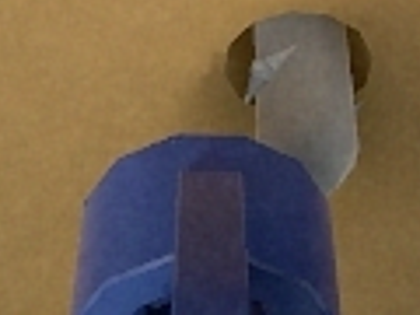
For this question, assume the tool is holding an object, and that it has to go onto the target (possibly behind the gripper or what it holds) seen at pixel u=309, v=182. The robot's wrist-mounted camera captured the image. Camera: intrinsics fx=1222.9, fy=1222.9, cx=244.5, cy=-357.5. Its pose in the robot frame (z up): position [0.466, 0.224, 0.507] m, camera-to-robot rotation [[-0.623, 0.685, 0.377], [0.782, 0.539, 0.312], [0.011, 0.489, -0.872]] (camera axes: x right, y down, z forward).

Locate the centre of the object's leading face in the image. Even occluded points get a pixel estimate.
(206, 220)

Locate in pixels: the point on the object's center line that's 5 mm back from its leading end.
(206, 271)

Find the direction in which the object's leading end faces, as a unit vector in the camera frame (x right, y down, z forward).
[-0.02, -0.41, 0.91]

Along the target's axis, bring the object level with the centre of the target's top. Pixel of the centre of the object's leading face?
(207, 184)

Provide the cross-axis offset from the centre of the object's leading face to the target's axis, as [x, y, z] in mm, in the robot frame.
[-5.9, 7.0, 0.0]

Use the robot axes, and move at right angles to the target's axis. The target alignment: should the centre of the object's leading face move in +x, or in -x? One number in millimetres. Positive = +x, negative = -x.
-6

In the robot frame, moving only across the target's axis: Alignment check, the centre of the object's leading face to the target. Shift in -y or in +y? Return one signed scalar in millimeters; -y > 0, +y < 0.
-7

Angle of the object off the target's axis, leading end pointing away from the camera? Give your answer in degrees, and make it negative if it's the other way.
5

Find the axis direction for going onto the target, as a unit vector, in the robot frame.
[0.00, 0.00, -1.00]

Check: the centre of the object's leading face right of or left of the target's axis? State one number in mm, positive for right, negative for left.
-9

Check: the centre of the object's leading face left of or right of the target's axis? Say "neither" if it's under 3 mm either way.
Left

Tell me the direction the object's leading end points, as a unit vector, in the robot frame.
[0.08, 0.05, -1.00]

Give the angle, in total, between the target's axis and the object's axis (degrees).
5°
